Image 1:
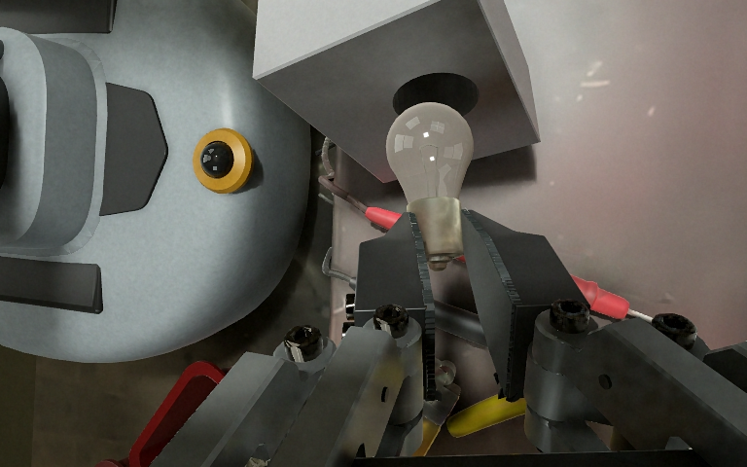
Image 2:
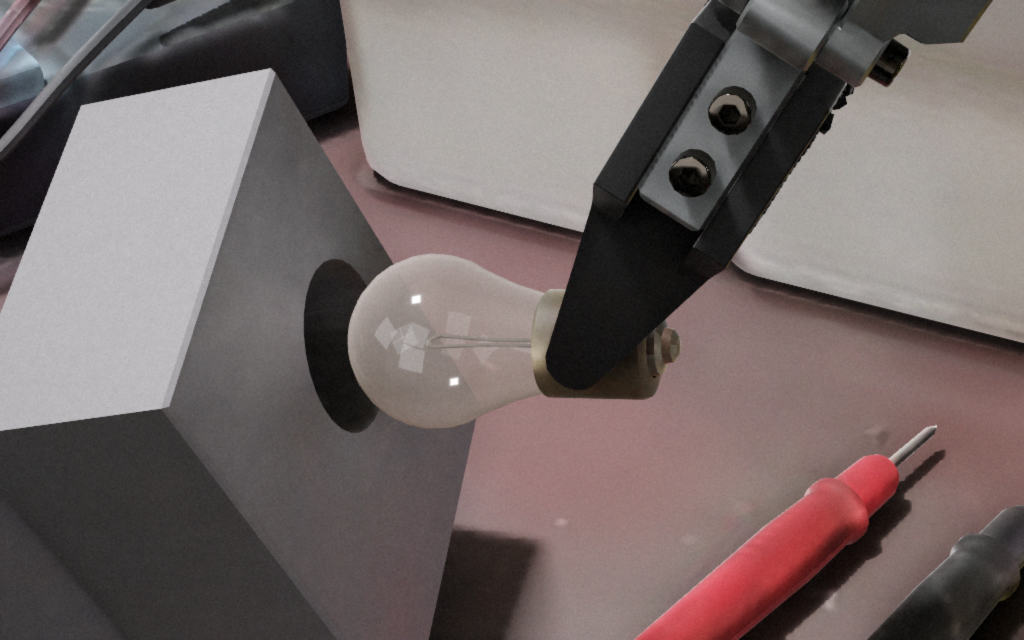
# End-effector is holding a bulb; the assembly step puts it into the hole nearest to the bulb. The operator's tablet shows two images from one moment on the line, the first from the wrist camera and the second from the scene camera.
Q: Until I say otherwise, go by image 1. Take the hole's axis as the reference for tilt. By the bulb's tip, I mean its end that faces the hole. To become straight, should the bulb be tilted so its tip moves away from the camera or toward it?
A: It should be tilted so its tip moves away from the camera.
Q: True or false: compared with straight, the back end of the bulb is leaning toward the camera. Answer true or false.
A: false
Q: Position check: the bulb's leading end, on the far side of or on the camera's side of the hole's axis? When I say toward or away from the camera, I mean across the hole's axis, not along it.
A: camera's side
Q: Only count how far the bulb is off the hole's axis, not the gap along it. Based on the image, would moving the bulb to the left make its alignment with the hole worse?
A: Yes
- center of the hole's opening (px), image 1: (435,100)
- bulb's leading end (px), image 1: (426,106)
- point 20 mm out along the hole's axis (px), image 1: (440,159)
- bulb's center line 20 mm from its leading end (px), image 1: (431,171)
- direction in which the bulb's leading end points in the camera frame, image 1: [-0.05, -0.98, 0.18]
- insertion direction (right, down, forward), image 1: [-0.02, -0.94, 0.34]
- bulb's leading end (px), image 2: (353,339)
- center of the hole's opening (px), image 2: (345,345)
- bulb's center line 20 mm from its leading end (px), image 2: (484,342)
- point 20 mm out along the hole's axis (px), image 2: (469,327)
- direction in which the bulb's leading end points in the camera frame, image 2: [-0.95, -0.01, 0.31]
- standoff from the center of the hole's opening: 3 mm
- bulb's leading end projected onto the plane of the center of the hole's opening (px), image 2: (334,342)
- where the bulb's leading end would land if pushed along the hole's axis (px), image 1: (425,97)
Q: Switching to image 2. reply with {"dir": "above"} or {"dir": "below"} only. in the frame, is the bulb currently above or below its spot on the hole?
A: {"dir": "above"}
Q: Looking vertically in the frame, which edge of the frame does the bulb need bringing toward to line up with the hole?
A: The bottom edge
